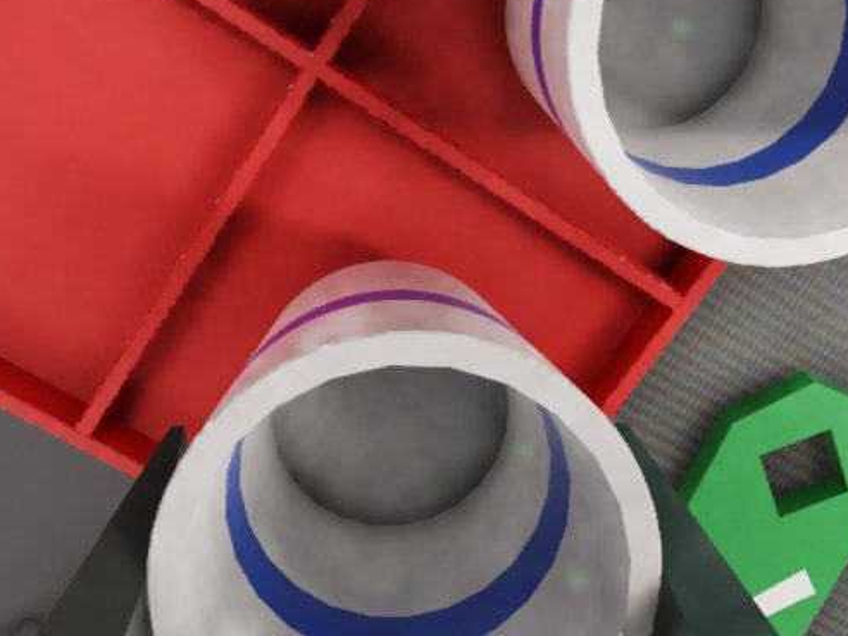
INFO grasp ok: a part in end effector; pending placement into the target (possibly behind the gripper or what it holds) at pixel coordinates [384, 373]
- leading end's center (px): [388, 389]
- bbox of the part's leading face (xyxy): [255, 259, 518, 514]
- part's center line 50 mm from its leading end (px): [401, 516]
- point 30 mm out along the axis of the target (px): [391, 455]
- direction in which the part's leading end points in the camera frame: [-0.07, -0.12, 0.99]
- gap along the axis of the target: 9 mm
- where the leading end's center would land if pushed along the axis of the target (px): [385, 367]
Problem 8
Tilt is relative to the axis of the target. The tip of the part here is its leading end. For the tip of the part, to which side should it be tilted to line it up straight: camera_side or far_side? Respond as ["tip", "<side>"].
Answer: ["tip", "camera_side"]
